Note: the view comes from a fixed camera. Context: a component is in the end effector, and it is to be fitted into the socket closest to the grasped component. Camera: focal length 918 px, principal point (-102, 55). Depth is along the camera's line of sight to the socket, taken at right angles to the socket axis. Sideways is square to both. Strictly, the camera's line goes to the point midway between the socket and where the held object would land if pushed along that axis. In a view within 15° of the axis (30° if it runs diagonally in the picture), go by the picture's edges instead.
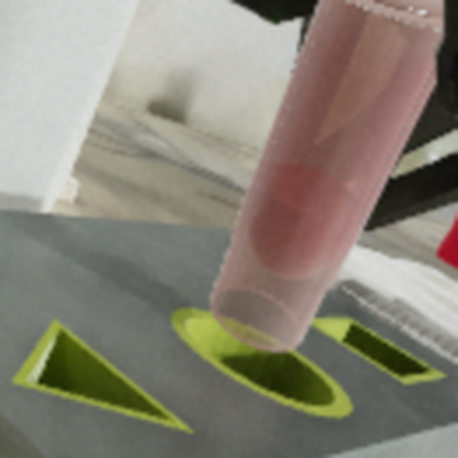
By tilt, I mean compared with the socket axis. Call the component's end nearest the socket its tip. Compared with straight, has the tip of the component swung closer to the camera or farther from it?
farther

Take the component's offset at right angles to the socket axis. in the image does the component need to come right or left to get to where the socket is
right

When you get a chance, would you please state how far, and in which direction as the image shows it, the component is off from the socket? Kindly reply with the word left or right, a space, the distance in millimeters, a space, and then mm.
left 2 mm
